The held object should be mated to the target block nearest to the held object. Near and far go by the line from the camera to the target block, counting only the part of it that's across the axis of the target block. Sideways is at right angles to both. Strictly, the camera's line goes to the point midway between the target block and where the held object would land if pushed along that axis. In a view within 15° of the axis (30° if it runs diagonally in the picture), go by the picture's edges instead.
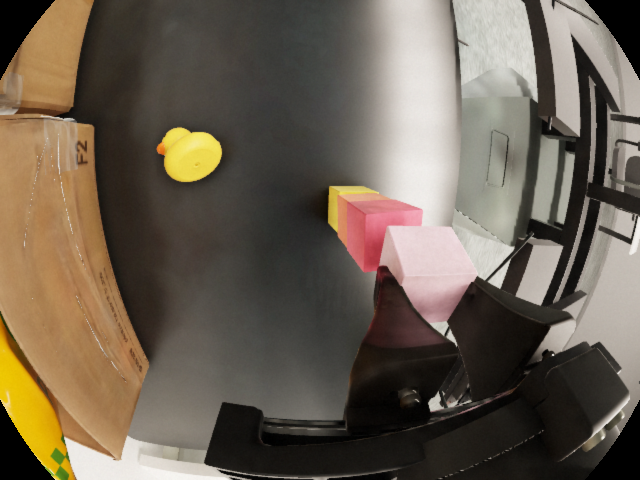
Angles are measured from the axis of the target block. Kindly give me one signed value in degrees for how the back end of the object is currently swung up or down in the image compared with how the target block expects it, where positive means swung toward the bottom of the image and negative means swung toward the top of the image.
+21.8°
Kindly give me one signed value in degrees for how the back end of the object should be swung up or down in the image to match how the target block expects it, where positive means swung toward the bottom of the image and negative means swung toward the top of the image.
-21.8°
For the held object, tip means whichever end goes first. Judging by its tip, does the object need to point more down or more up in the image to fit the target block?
down
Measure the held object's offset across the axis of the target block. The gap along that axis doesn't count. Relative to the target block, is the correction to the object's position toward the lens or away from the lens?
Toward the lens
